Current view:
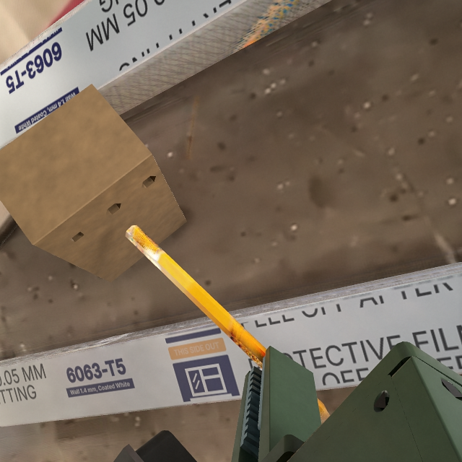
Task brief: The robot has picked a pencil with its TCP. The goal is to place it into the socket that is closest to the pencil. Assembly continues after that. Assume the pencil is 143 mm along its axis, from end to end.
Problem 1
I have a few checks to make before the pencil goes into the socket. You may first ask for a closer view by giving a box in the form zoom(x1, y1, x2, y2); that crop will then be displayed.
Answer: zoom(70, 190, 190, 310)
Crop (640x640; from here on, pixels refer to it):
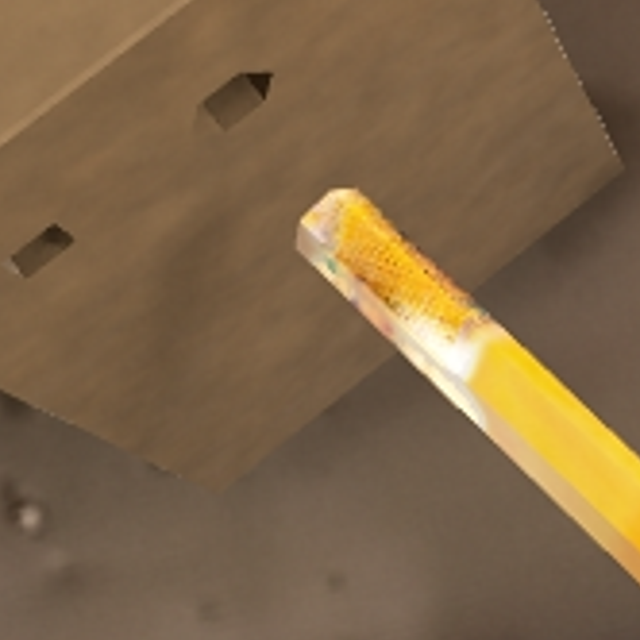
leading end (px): (325, 217)
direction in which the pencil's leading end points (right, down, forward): [-0.72, -0.64, 0.26]
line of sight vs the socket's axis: 65.2°
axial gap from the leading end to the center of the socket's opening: 14.8 mm
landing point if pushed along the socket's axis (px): (238, 108)
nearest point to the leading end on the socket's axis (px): (320, 213)
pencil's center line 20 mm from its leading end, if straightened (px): (448, 371)
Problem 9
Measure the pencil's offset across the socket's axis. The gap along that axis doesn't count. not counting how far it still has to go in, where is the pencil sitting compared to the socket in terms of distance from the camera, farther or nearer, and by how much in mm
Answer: farther, 1.8 mm
